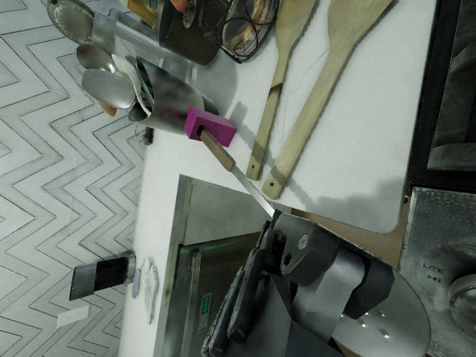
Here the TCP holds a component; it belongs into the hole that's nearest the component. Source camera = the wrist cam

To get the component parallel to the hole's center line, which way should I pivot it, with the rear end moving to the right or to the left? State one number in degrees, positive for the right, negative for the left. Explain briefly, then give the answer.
Leading end at [202, 133]
50 mm back along its center line: [216, 149]
If it were straight, that would be at [212, 150]
The difference has a component of 4.7 px to the right
At about 0.66 px/mm, that's 4.7 / 0.66 = 7.1 mm
Its rear end leans asin(7.1 / 50) = 8° that way, so its leading end points to the left
Answer: -8
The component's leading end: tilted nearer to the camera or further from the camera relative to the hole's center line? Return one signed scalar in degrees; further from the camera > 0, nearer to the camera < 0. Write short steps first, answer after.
If it were straight, the component would be seen about 34° from end-on
It's seen about 37° from end-on
Its rear end leans 37 - 34 = 3° further from the camera, so its leading end points nearer to the camera
Answer: -3
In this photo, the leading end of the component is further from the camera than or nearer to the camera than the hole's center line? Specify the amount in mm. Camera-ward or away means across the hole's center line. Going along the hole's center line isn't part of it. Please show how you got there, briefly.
Leading end at [202, 133], hole at [200, 130]
Gap along the axis ≈ 3.8 mm
Pushed straight in, it lands at [202, 132]
Its miss has a component of 2.5 px further from the camera
Scale that way ≈ 0.53 px/mm
Offset = 2.5 / 0.53 = 4.7 mm
Answer: 4.7 mm further
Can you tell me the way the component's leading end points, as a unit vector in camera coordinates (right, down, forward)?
[-0.56, -0.64, 0.53]
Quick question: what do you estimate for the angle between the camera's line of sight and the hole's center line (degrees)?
32
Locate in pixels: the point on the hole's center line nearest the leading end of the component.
[201, 131]
